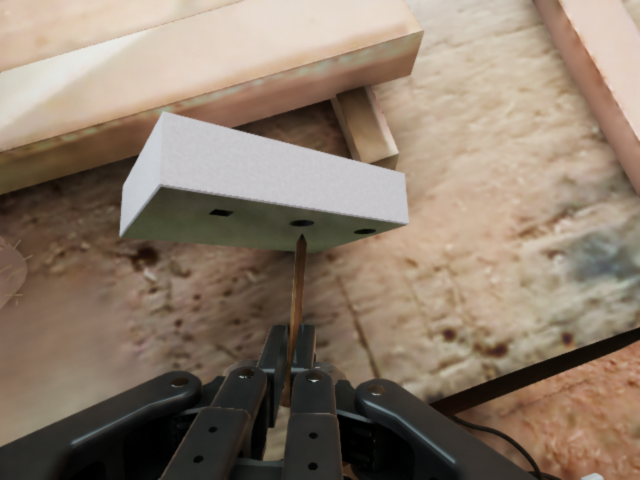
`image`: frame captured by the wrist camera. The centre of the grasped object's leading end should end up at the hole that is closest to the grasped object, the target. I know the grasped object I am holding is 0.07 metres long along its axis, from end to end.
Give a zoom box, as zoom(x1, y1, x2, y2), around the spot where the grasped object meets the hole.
zoom(240, 200, 360, 320)
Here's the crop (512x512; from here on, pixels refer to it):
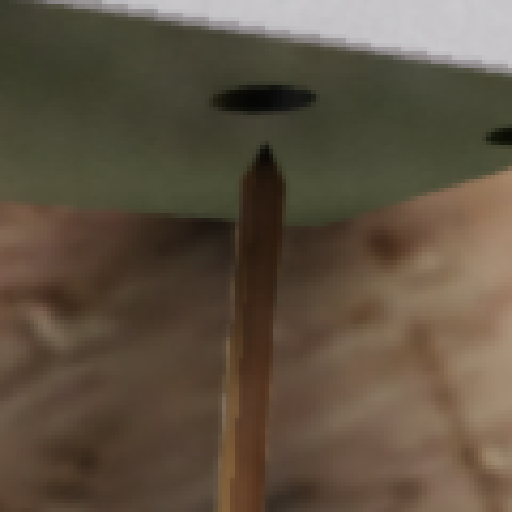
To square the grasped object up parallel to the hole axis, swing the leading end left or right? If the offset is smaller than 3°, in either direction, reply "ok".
left
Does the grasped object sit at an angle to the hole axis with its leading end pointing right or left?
right
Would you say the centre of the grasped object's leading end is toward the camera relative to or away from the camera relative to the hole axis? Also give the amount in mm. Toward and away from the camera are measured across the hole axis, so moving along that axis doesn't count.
away, 5.8 mm
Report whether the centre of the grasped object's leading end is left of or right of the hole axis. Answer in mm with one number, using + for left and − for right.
-0.2
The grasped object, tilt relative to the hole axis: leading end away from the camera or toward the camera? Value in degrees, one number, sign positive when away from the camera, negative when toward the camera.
-7
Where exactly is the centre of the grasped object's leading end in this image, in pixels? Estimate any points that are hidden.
(266, 140)
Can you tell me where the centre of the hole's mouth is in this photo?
(263, 99)
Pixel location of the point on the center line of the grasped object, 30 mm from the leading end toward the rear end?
(244, 444)
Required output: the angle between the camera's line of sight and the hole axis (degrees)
75°
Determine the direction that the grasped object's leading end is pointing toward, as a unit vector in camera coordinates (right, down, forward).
[0.07, -0.99, 0.09]
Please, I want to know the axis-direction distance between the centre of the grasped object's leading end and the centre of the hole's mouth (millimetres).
2.7 mm
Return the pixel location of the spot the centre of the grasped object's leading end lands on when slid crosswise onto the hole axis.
(264, 127)
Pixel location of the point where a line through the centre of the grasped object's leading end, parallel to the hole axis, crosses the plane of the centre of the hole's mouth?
(265, 114)
